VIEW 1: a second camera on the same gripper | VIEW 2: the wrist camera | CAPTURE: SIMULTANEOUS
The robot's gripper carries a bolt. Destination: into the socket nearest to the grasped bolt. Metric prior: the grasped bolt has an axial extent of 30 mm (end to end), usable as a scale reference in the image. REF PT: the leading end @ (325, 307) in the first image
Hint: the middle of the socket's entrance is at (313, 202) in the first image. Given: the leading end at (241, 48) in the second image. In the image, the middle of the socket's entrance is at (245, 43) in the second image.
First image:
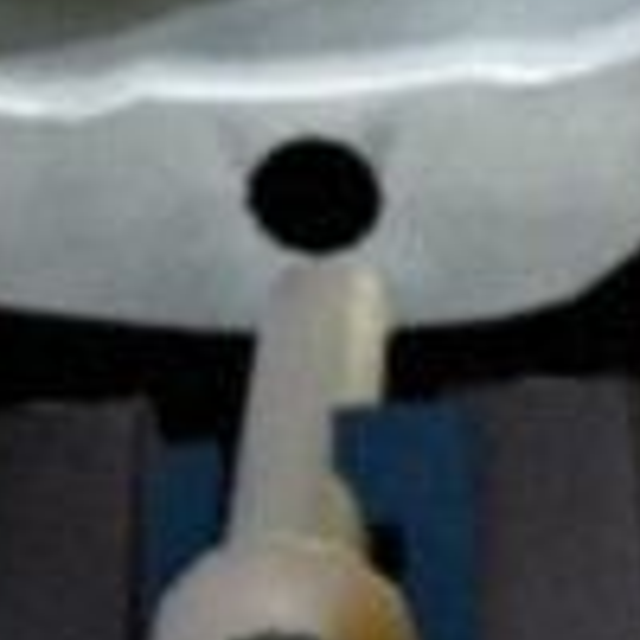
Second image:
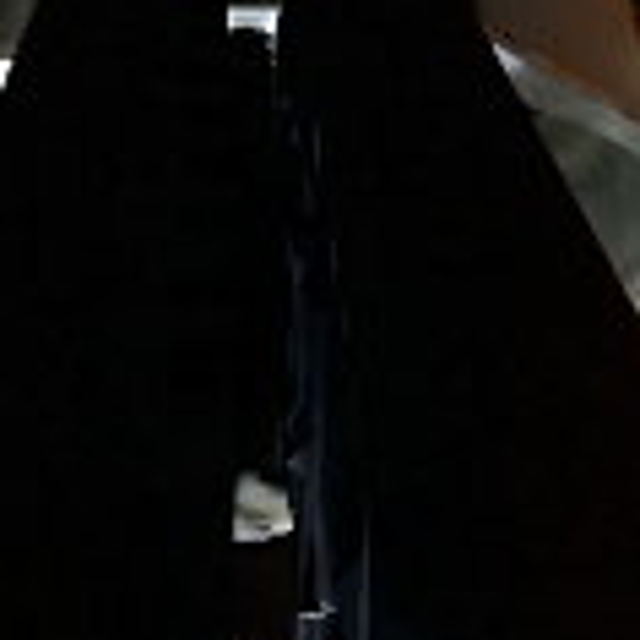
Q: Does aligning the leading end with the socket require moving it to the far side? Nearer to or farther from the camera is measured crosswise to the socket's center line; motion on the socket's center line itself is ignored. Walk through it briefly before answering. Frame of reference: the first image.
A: The first image: leading end at (325, 307), socket at (313, 202)
The second image: leading end at (241, 48), socket at (245, 43)
Let g be the gap along the axis, d the offset away from the first image's camera, and s the offset to the right in the first image
s ≈ 1.0 mm
In the first image it looks 3.4 mm out along the axis: 0.3 g + 0.95 d - 0.01 s = 3.4
In the second image it looks 0.3 mm out along the axis: 0.88 g - 0.46 d - 0.12 s = 0.3
Solving: g = 2.0 mm, d = 3.0 mm
So: No
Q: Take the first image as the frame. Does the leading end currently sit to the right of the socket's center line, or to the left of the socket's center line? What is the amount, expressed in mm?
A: Right, 1.0 mm
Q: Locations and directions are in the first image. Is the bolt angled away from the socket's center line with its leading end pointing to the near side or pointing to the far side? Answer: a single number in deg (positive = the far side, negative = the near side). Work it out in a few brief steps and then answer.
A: If it were straight, the bolt would be seen about 19° from end-on
It's seen about 20° from end-on
Its back end leans 20 - 19 = 1° to the far side, so its leading end points to the near side
So: -1
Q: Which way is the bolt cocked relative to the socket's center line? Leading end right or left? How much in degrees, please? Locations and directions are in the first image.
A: Left, 1 deg
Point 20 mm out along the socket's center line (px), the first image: (277, 407)
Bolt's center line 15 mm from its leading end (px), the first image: (304, 479)
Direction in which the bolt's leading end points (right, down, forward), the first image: [-0.01, -0.23, 0.97]
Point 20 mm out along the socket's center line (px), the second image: (250, 332)
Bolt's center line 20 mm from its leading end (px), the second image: (245, 349)
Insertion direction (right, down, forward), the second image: [0.01, -0.90, 0.44]
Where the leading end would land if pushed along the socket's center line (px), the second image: (241, 20)
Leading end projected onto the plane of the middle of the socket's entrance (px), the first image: (328, 288)
